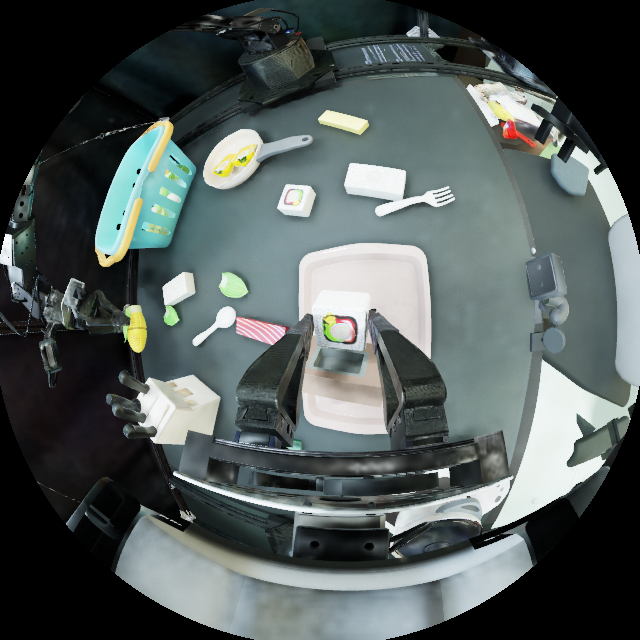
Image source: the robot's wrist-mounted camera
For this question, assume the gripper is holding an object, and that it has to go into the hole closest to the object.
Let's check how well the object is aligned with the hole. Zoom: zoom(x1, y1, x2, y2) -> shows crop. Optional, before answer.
zoom(260, 290, 410, 440)
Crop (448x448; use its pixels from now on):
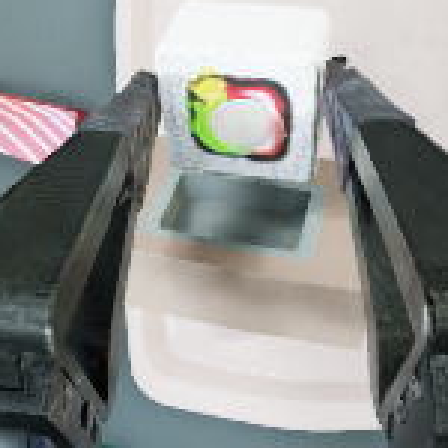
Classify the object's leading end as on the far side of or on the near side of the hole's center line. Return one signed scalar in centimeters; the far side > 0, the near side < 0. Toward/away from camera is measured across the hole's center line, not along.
-0.15
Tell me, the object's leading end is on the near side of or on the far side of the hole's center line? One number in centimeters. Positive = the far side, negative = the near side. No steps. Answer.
-0.15
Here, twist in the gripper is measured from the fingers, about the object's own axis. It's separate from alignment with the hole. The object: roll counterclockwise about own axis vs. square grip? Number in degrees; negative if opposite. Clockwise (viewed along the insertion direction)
-10.6
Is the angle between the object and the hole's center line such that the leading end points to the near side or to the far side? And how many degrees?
0.8° to the near side
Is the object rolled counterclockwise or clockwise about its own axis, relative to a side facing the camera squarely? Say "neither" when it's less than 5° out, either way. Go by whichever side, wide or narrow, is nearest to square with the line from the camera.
clockwise
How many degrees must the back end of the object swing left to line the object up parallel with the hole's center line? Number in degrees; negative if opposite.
0.4
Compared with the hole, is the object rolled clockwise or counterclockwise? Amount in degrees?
2.4° counterclockwise
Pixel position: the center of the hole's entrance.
[236, 209]
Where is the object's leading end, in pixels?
[247, 152]
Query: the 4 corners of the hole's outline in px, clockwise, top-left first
[182, 171], [311, 190], [296, 252], [157, 227]
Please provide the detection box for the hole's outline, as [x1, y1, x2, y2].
[157, 171, 311, 252]
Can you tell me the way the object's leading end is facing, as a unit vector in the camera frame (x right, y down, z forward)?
[0.07, 0.81, 0.58]
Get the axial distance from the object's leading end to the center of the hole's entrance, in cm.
2.32
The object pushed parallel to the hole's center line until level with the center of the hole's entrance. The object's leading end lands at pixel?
[248, 213]
